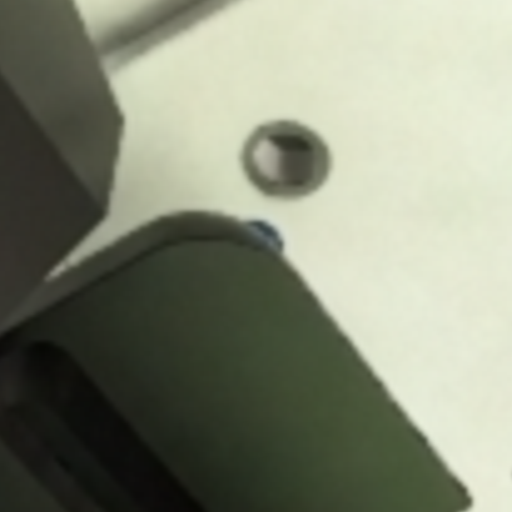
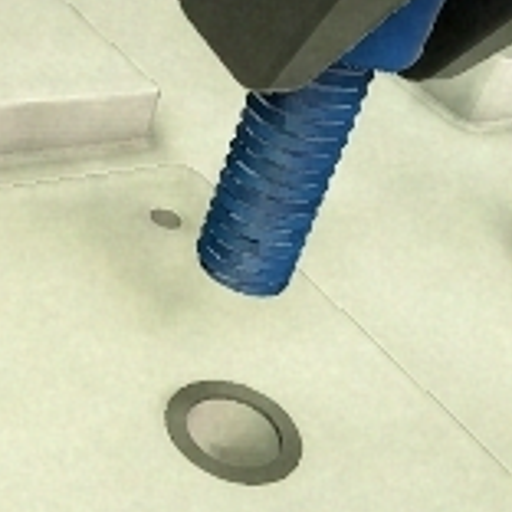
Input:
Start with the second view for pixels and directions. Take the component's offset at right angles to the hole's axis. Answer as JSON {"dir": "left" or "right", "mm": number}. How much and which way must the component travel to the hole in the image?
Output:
{"dir": "right", "mm": 4.7}
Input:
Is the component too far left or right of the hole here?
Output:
left
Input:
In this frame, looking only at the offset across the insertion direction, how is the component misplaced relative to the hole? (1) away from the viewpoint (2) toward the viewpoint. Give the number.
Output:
1
